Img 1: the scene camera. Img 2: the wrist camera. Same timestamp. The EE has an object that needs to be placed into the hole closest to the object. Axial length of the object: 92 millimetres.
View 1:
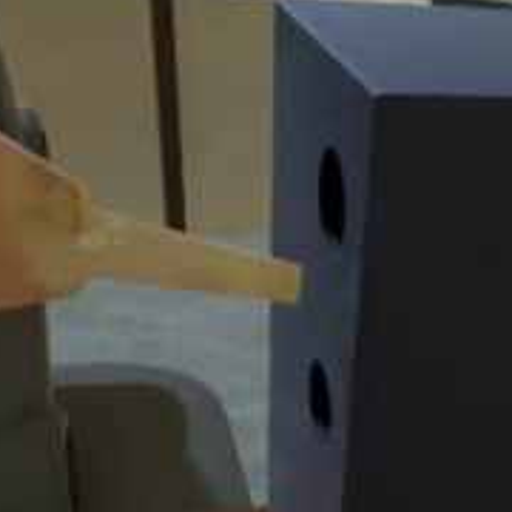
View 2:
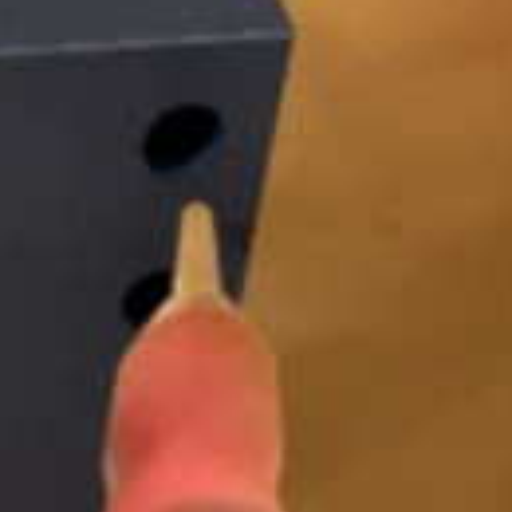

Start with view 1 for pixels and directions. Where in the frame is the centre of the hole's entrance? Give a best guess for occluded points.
(331, 201)
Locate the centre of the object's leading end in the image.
(299, 284)
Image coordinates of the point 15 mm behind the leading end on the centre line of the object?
(130, 256)
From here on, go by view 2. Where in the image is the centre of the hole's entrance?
(184, 142)
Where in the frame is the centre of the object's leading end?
(197, 217)
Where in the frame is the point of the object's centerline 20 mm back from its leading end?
(200, 338)
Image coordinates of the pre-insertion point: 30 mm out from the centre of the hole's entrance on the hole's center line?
(262, 359)
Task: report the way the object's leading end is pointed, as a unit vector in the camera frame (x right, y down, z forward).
[0.03, -0.71, 0.71]
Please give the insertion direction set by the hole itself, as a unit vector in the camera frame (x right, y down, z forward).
[-0.20, -0.78, 0.59]
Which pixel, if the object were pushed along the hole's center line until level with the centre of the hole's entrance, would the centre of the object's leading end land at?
(189, 197)
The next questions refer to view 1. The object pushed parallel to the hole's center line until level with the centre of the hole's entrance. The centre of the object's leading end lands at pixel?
(331, 282)
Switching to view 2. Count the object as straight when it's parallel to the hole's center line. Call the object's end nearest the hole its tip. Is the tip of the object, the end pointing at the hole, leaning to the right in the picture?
Yes
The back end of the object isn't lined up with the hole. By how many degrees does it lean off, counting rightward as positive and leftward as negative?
-10.1°
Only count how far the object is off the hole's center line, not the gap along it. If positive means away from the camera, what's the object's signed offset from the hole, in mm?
+7.3 mm
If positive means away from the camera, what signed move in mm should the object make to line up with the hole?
-7.3 mm
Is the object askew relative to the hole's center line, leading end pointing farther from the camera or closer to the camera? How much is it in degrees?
12.1° farther
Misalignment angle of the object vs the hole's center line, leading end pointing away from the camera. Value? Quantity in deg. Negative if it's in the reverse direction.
+12.1
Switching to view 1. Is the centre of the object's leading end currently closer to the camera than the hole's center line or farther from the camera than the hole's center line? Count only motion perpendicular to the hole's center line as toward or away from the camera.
farther
